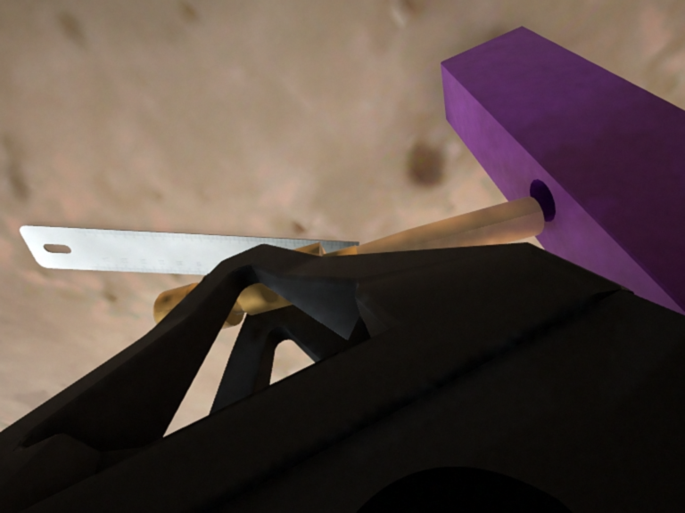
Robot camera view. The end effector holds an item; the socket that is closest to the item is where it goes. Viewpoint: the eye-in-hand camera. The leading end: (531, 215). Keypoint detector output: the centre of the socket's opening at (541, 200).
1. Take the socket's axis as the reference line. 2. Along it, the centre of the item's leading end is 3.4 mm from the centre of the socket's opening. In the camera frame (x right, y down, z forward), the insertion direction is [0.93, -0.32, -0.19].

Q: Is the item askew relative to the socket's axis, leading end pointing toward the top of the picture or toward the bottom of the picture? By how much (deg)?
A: 3° down
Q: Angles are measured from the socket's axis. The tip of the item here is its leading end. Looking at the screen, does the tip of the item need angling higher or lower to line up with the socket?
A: Higher
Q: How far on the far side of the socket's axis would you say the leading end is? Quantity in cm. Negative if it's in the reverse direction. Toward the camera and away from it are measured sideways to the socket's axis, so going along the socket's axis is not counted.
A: 0.03
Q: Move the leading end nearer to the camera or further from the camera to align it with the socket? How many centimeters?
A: 0.03 cm nearer
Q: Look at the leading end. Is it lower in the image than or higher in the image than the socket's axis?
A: Lower
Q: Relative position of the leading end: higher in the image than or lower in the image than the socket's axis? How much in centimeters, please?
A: 0.29 cm lower
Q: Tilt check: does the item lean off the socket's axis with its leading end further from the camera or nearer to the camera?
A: Further
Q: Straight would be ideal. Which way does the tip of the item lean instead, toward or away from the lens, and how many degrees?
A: Away from the lens, 5°
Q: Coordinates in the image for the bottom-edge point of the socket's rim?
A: (549, 222)
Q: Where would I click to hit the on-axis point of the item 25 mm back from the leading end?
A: (439, 240)
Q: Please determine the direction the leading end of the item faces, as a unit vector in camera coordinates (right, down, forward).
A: [0.96, -0.26, -0.10]
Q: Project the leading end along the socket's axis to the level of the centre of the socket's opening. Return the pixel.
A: (545, 211)
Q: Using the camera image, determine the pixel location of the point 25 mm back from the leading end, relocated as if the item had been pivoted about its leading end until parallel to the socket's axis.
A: (439, 246)
